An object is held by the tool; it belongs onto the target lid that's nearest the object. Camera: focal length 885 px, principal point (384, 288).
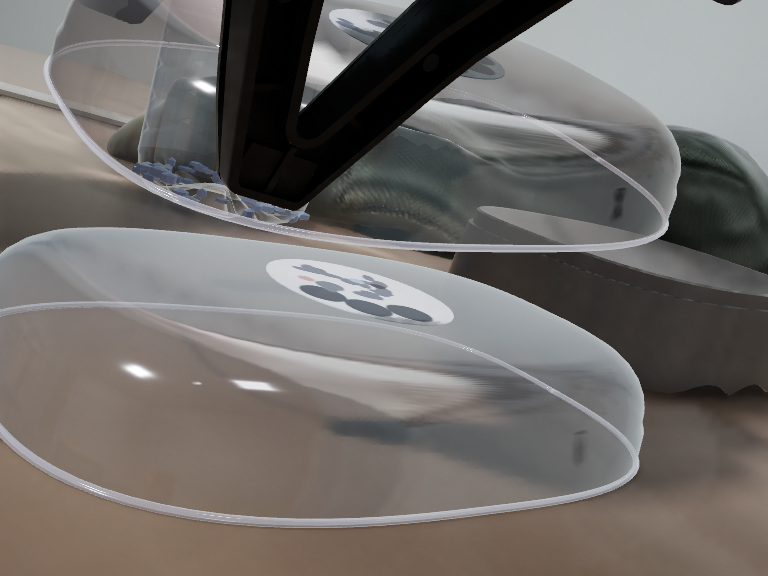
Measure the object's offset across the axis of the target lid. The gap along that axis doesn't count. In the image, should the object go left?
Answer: No

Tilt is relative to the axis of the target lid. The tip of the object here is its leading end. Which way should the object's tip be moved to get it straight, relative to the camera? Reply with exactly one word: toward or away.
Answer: toward

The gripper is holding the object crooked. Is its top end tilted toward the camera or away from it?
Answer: toward

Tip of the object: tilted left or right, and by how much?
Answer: Left by 3°

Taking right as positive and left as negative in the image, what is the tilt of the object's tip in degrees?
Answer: -3°

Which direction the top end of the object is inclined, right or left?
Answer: It is inclined to the right.

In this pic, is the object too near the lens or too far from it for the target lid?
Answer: Too far
